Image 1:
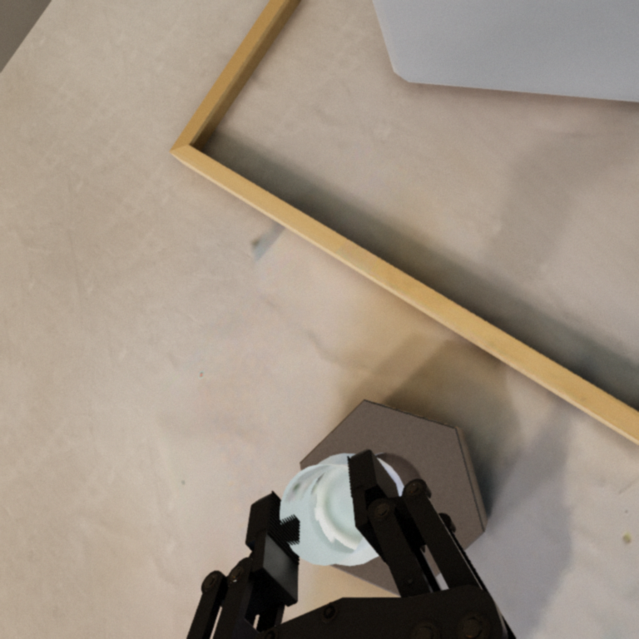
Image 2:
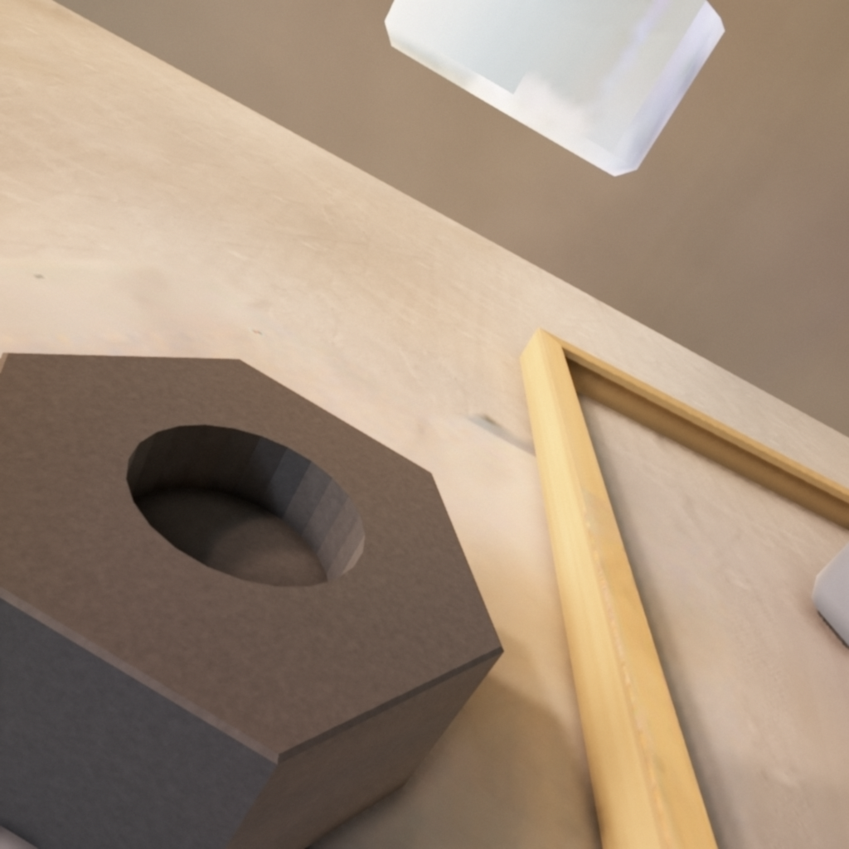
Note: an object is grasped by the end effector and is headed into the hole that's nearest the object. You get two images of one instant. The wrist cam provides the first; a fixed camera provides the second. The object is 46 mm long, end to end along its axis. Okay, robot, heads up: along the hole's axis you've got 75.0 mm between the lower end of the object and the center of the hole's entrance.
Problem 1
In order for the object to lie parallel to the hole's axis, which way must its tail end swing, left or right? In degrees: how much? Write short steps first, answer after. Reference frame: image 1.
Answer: Leading end at [362, 504]
30 mm back along its center line: [337, 511]
If it were straight, that would be at [339, 514]
The difference has a component of 2.0 px left
At about 2.82 px/mm, that's 2.0 / 2.82 = 0.7 mm
Its tail end leans asin(0.7 / 30) = 1° that way, so its leading end points right
Answer: right, 1°

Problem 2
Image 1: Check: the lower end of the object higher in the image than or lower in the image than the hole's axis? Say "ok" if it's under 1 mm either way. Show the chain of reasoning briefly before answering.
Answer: Leading end at [362, 504], hole at [385, 495]
Gap along the axis ≈ 75.0 mm
Pushed straight in, it lands at [399, 487]
Its miss has a component of 7.7 px up in the image
Scale that way ≈ 2.01 px/mm
Offset = 7.7 / 2.01 = 3.8 mm
Answer: higher

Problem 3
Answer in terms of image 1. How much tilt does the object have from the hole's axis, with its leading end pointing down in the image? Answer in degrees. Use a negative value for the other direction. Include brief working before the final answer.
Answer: Leading end at [362, 504]
30 mm back along its center line: [337, 511]
If it were straight, that would be at [339, 514]
The difference has a component of 2.9 px up in the image
At about 3.11 px/mm, that's 2.9 / 3.11 = 0.9 mm
Its tail end leans asin(0.9 / 30) = 2° that way, so its leading end points down in the image
Answer: 2

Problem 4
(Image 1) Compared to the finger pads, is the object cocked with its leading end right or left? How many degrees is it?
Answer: 0°

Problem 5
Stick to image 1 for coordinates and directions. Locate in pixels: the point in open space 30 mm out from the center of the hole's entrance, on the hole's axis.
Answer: [371, 501]

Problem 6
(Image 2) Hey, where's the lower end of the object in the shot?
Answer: [505, 112]

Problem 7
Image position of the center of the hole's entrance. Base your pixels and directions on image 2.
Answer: [253, 498]

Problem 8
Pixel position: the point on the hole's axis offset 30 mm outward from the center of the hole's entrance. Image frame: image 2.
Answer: [322, 356]

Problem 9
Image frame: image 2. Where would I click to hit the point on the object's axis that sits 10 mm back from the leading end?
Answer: [545, 37]

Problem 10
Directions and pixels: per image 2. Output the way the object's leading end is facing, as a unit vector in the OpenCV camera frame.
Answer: [-0.47, 0.80, 0.37]

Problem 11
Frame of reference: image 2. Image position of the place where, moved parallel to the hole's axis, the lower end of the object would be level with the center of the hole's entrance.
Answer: [287, 527]

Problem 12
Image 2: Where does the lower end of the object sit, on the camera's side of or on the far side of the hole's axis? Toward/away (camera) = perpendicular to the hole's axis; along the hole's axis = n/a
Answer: camera's side

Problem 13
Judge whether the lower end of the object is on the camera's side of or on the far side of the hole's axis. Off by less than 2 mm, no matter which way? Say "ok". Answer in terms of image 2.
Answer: camera's side
